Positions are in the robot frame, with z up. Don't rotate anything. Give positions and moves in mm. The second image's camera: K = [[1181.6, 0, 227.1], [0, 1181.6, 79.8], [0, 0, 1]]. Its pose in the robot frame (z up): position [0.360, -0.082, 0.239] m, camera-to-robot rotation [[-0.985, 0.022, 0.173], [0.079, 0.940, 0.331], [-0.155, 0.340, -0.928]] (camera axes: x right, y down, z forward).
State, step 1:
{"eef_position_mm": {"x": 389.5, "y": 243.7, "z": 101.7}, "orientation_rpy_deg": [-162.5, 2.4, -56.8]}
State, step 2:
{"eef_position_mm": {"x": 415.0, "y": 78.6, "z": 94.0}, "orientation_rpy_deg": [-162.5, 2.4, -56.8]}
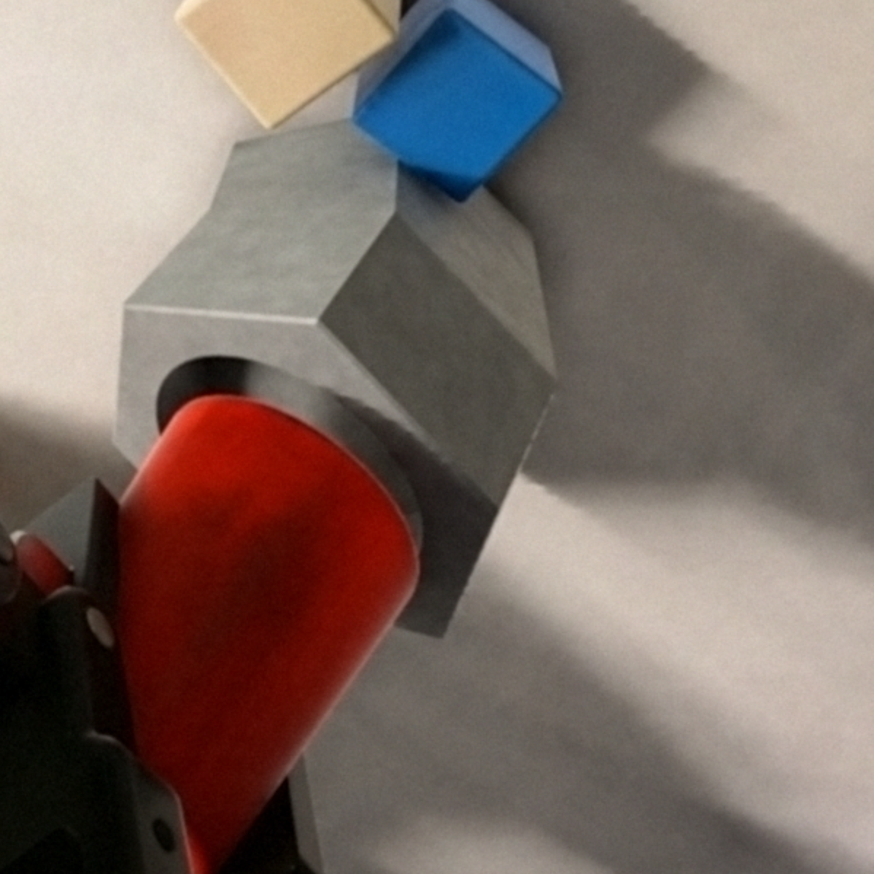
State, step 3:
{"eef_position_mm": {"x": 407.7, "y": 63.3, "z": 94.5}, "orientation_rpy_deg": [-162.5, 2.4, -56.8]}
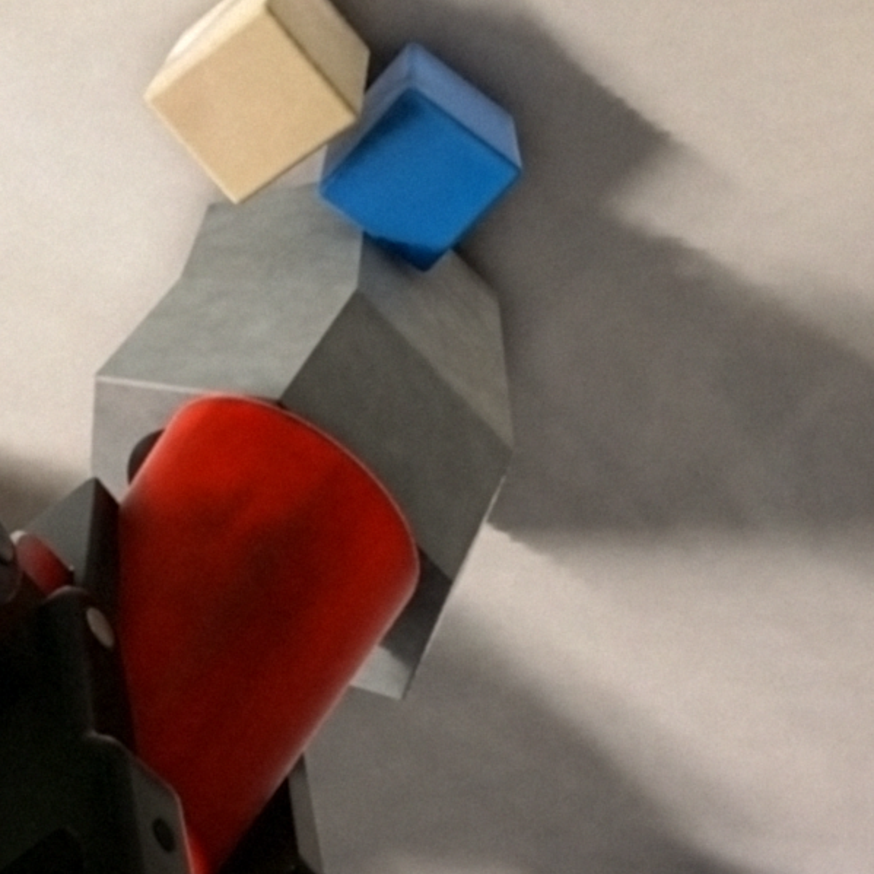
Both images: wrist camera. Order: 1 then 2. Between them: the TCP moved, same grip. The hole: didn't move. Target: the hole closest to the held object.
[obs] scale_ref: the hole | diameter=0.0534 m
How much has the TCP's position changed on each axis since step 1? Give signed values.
{"x": 18.2, "y": -180.4, "z": -7.2}

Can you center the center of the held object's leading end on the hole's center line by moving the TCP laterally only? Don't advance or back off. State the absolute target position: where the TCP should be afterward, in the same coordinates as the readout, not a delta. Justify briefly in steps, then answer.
Now at {"x": 407.7, "y": 63.3, "z": 94.5}
Move by {"x": 11.8, "y": 19.9, "z": -9.2}
x: 407.7 + 11.8 = 419.5
y: 63.3 + 19.9 = 83.2
z: 94.5 - 9.2 = 85.3
Answer: {"x": 419.5, "y": 83.2, "z": 85.3}
